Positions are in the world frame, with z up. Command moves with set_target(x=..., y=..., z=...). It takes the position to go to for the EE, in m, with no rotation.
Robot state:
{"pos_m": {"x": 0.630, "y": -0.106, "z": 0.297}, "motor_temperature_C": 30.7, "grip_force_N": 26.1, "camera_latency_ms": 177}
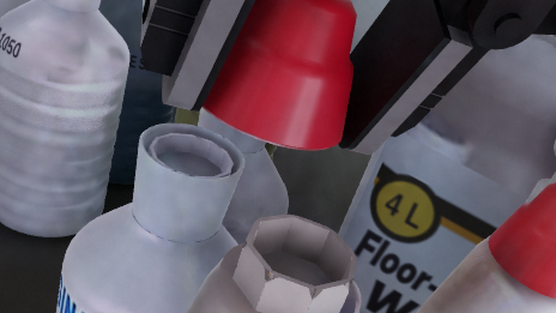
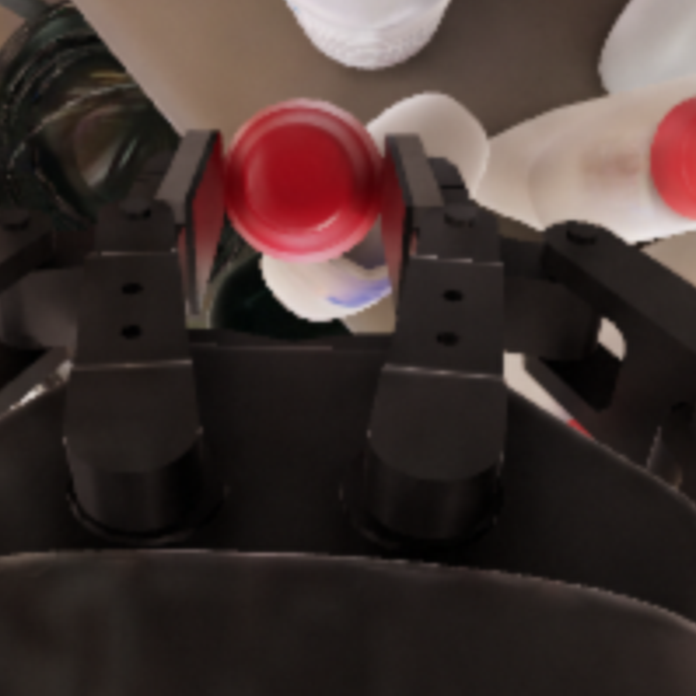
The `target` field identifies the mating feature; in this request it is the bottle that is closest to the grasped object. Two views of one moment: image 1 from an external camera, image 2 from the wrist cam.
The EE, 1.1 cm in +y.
set_target(x=0.630, y=-0.095, z=0.297)
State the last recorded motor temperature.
30.7 C
